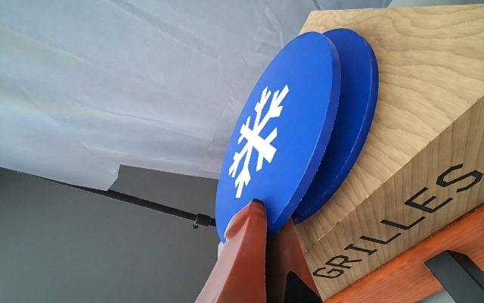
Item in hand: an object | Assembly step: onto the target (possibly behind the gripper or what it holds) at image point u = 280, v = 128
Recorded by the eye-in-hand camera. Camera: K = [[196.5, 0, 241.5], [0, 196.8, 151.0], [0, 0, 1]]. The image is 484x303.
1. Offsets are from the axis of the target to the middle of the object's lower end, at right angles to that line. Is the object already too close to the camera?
Yes

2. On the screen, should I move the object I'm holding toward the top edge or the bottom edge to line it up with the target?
top
